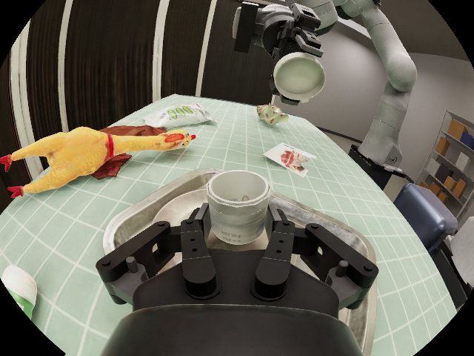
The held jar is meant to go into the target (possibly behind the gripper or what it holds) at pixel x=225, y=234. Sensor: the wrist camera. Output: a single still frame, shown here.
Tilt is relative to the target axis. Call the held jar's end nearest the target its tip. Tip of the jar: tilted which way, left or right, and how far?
10° to the right

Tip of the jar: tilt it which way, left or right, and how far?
10° to the left

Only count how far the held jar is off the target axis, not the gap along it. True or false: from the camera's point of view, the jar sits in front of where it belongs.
False

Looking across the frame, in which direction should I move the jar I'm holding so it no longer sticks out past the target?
To the left.

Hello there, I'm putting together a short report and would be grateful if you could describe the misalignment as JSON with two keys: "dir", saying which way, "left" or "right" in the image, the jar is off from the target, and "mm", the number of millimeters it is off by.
{"dir": "right", "mm": 9.6}
